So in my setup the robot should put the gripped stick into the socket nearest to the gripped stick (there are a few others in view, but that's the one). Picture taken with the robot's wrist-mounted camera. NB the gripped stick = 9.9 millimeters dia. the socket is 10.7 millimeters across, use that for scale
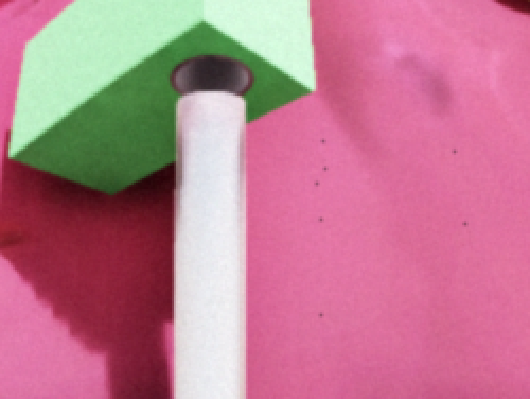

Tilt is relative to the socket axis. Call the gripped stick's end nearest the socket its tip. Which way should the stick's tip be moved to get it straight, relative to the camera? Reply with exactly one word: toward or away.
away
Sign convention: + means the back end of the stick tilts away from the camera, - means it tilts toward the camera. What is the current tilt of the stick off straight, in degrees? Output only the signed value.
+14.1
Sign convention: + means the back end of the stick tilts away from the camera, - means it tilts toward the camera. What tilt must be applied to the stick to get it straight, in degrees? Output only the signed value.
-14.1
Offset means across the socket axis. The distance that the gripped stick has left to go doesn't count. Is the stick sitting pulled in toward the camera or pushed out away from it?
Pushed out away from the camera, 1.7 mm.
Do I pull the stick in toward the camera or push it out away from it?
Pull it in toward the camera, 1.7 mm.
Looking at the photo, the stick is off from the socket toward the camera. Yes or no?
No
